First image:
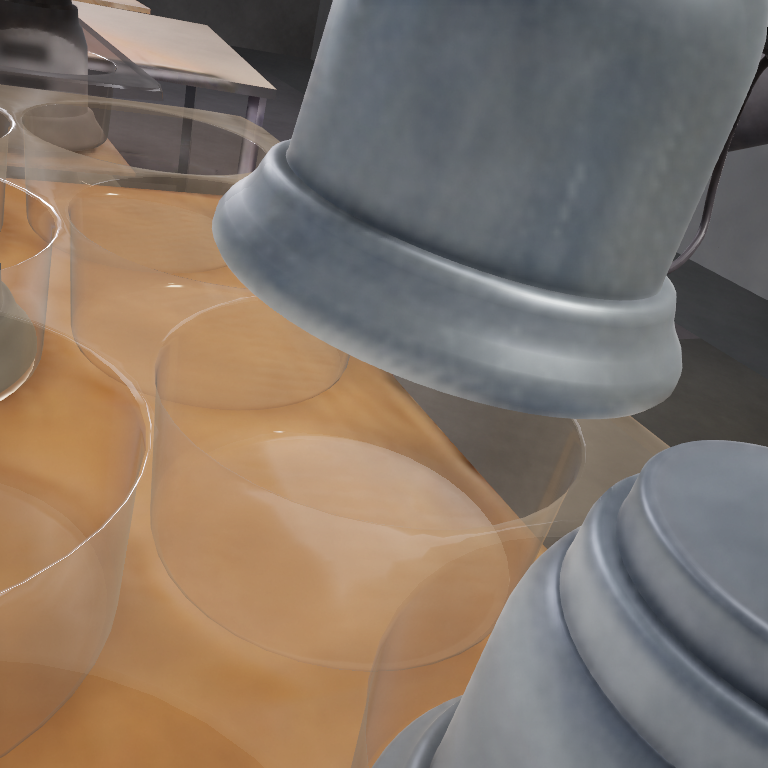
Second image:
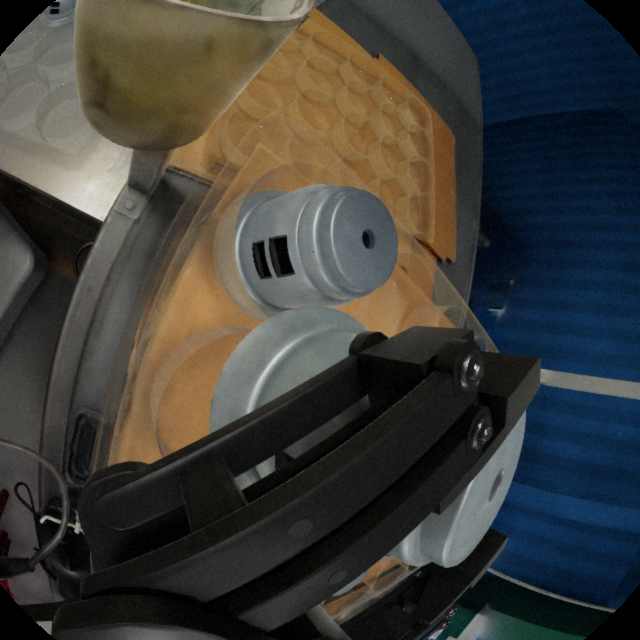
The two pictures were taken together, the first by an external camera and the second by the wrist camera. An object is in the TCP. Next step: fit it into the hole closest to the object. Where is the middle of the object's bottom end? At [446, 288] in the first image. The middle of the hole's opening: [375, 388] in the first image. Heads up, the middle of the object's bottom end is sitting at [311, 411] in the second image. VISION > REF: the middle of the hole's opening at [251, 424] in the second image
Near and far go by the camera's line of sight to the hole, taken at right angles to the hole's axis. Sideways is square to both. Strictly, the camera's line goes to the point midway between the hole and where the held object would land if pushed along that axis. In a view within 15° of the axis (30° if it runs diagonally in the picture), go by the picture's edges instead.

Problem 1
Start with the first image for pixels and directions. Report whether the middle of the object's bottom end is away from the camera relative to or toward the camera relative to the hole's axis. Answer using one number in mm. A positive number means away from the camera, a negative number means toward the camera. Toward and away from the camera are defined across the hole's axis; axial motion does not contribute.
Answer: -20
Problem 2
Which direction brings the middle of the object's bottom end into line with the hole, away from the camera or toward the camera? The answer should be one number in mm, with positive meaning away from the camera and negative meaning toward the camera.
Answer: 20
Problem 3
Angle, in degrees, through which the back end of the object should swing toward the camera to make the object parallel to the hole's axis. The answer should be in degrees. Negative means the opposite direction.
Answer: 1.0
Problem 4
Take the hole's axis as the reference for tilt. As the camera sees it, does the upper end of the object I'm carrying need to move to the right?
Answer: No
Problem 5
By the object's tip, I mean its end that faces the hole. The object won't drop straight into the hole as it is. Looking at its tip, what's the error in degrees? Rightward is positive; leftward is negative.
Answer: -4.7°
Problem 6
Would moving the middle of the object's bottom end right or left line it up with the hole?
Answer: left
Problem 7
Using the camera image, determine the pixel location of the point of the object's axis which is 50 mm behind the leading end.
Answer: [546, 20]
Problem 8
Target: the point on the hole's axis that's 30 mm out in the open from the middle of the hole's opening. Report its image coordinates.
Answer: [404, 271]
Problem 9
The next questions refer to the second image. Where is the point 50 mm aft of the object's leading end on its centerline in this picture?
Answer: [403, 452]
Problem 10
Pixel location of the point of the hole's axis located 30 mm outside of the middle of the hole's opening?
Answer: [281, 449]
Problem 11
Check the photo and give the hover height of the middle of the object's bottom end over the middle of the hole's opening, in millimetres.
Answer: 36 mm
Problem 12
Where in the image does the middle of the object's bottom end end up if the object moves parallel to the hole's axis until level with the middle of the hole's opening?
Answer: [270, 389]
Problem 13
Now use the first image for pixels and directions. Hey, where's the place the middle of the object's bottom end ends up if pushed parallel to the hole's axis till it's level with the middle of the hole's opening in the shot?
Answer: [404, 440]
